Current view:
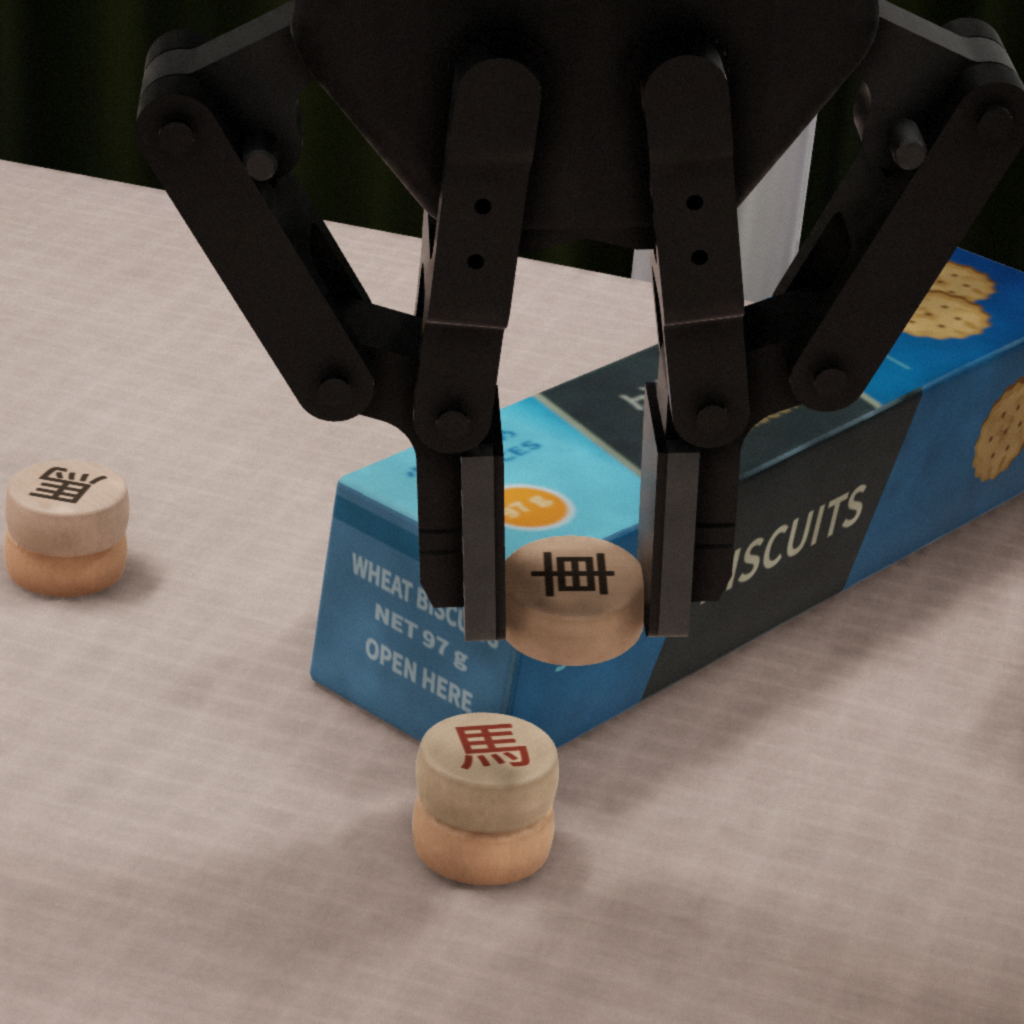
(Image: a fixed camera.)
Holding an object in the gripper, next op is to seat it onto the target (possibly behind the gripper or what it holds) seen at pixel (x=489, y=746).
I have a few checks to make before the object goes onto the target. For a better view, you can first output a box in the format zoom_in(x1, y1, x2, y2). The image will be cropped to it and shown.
zoom_in(290, 440, 790, 940)
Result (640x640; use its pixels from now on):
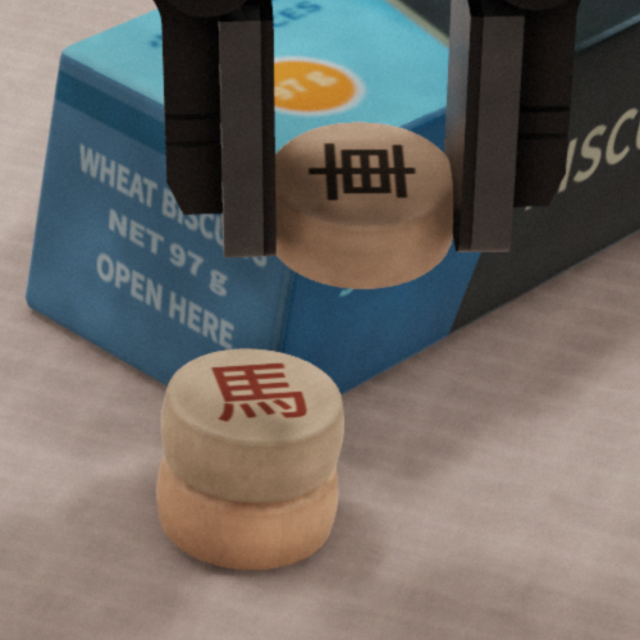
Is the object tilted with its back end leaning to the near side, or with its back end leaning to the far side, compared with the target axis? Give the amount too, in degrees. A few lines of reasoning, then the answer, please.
Leading end at [359, 236]
10 mm back along its center line: [361, 174]
If it were straight, that would be at [365, 170]
The difference has a component of 4.0 px to the near side
At about 3.69 px/mm, that's 4.0 / 3.69 = 1.1 mm
Its back end leans asin(1.1 / 10) = 6° that way, so its leading end points to the far side
Final answer: near side, 6°
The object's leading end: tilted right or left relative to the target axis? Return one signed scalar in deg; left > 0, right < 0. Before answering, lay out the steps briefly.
Leading end at [359, 236]
10 mm back along its center line: [361, 174]
If it were straight, that would be at [365, 170]
The difference has a component of 4.2 px left
At about 7.71 px/mm, that's 4.2 / 7.71 = 0.5 mm
Its back end leans asin(0.5 / 10) = 3° that way, so its leading end points right
Final answer: -3
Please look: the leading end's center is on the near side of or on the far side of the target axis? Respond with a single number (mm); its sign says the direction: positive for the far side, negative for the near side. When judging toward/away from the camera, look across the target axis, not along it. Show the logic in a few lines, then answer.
Leading end at [359, 236], target at [255, 392]
Gap along the axis ≈ 31.0 mm
Pushed straight on, it lands at [341, 435]
Its miss has a component of 35.5 px to the near side
Scale that way ≈ 3.97 px/mm
Offset = 35.5 / 3.97 = 8.9 mm
Final answer: -8.9
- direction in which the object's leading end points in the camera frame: [-0.01, 0.83, 0.55]
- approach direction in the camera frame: [-0.07, 0.89, 0.46]
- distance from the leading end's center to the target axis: 15.2 mm
